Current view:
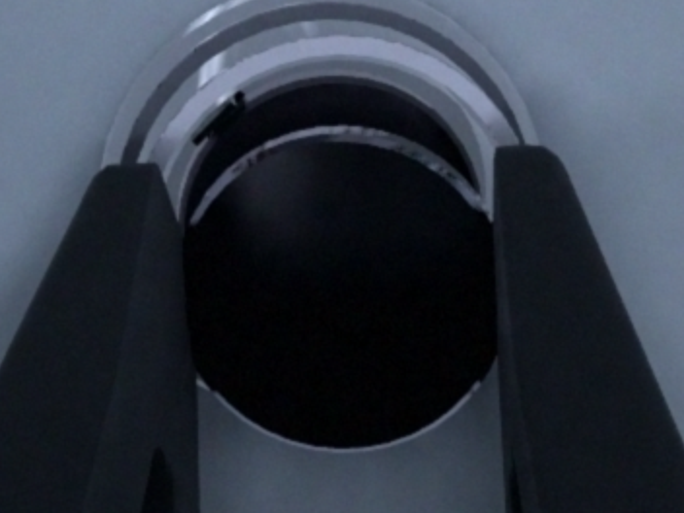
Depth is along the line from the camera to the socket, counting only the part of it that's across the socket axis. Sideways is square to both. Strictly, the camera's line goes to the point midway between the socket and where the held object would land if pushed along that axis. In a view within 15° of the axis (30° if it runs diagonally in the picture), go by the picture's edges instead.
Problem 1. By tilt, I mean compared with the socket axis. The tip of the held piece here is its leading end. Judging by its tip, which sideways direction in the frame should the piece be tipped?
Left

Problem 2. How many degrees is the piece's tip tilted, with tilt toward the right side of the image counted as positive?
9°

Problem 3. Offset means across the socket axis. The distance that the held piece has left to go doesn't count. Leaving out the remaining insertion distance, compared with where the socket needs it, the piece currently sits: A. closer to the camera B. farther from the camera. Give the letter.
B

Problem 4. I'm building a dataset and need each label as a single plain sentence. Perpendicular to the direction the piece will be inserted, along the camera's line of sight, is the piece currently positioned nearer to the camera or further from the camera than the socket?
It is positioned further from the camera.

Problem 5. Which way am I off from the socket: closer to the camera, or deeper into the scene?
Deeper into the scene.

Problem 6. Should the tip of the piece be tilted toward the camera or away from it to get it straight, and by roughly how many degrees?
Toward the camera, 5°
